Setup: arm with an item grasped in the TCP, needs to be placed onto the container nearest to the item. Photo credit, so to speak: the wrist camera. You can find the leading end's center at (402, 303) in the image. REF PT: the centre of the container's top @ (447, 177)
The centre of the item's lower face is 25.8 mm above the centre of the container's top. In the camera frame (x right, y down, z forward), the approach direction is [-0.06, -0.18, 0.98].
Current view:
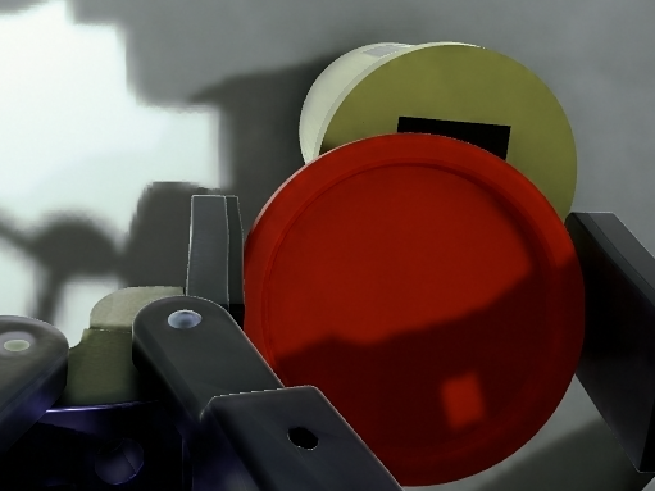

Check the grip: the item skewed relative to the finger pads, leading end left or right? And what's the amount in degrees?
0°

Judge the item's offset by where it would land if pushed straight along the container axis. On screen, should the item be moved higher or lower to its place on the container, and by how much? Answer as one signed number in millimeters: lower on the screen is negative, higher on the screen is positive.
+14 mm

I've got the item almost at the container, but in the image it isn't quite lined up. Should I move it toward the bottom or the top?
top

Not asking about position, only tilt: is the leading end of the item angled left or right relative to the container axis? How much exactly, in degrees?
2° right

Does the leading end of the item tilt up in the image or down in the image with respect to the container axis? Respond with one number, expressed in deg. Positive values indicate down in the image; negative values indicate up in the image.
12

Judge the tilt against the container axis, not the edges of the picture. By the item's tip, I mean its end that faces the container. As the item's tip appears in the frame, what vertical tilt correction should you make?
Tip tilted up
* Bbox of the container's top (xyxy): [315, 44, 577, 304]
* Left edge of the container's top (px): (314, 178)
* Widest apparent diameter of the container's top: 269 px
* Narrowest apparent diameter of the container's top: 251 px
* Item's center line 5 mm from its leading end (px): (409, 307)
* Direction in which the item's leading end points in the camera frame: [-0.03, 0.04, 1.00]
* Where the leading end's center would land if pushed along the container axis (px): (367, 254)
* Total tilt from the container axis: 13°
